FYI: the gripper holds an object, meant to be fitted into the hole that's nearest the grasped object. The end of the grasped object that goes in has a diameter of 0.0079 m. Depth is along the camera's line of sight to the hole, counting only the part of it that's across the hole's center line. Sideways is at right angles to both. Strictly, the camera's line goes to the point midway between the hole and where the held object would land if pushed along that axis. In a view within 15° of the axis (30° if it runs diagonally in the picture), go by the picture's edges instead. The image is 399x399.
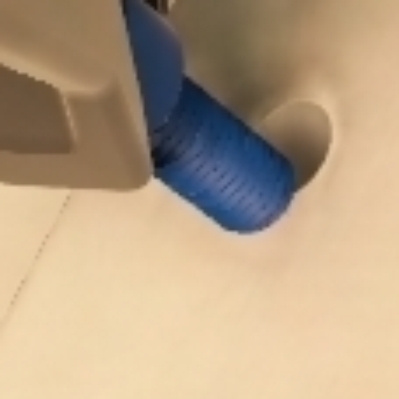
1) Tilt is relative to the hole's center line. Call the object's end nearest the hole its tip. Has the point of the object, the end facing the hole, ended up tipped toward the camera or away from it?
Away from it

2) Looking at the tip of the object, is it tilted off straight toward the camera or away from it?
Away

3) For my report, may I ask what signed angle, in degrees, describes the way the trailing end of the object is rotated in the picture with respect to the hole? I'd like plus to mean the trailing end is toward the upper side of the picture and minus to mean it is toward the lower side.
+2°

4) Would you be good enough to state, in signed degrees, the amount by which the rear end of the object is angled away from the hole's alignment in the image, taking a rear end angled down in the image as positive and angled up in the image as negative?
-2°

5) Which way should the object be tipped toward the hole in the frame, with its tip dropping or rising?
rising

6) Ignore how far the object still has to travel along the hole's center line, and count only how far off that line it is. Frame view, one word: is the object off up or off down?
down

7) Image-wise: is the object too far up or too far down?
Too far down

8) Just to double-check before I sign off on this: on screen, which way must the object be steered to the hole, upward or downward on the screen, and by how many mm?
Upward, 4.5 mm
